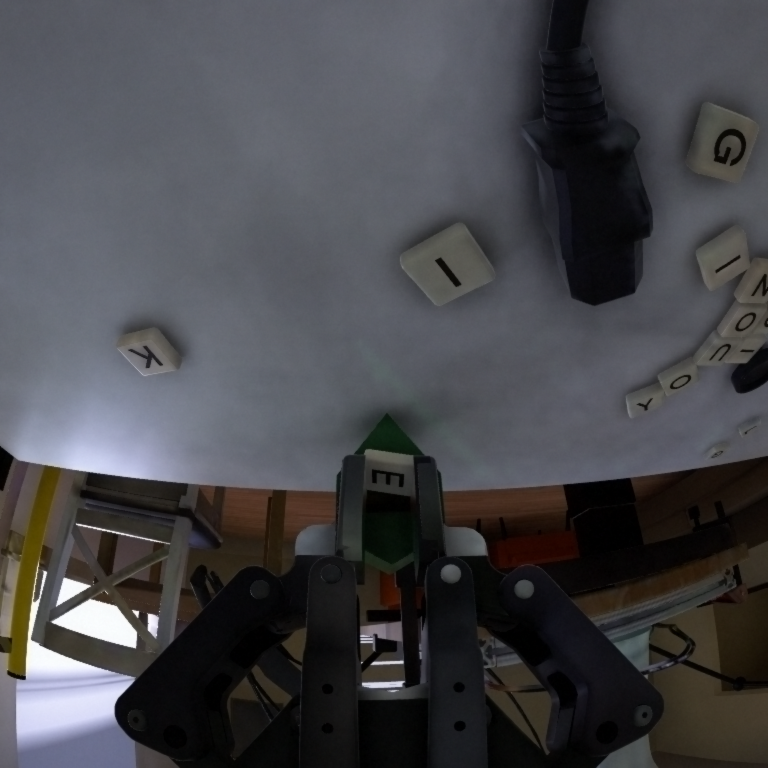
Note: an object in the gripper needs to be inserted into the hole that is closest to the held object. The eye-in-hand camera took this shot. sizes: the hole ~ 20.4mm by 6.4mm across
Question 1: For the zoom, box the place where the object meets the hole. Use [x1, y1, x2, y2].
[360, 440, 460, 540]
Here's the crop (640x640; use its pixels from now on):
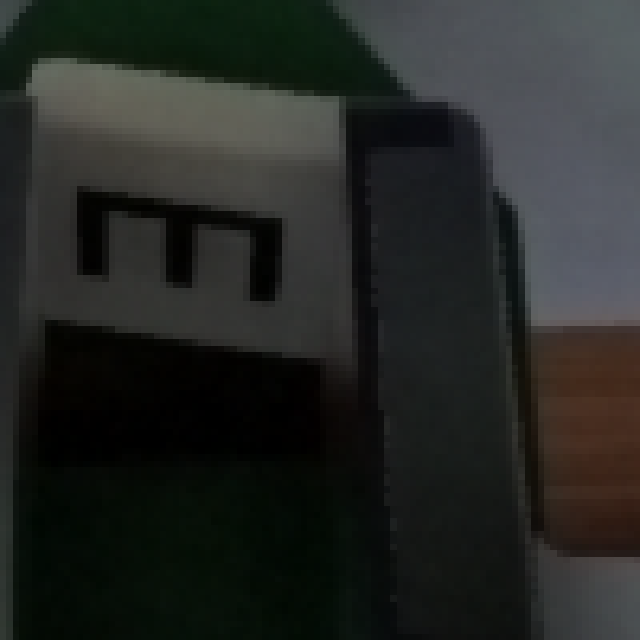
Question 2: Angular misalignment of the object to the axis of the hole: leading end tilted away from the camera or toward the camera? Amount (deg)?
Toward, 14°
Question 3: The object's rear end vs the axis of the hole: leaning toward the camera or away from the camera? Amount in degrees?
Away, 14°
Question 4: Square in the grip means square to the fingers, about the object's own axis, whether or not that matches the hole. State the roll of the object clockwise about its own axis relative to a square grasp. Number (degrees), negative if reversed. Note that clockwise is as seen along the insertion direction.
11
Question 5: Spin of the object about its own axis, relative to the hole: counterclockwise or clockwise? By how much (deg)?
Clockwise, 12°
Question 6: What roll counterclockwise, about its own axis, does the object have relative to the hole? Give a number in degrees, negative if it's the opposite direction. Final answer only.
-12
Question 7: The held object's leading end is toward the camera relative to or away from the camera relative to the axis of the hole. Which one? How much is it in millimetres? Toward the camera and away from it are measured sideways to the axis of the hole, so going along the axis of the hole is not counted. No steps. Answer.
Away, 4.4 mm
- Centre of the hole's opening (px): [192, 403]
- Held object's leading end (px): [195, 314]
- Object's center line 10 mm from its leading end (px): [199, 211]
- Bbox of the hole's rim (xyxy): [12, 345, 374, 459]
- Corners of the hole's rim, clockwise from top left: [12, 353], [367, 345], [374, 450], [13, 459]
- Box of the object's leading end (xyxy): [25, 255, 365, 373]
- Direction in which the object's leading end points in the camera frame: [-0.01, 0.76, 0.66]
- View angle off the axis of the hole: 18°
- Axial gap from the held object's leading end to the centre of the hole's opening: 2.8 mm
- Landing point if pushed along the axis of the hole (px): [194, 330]
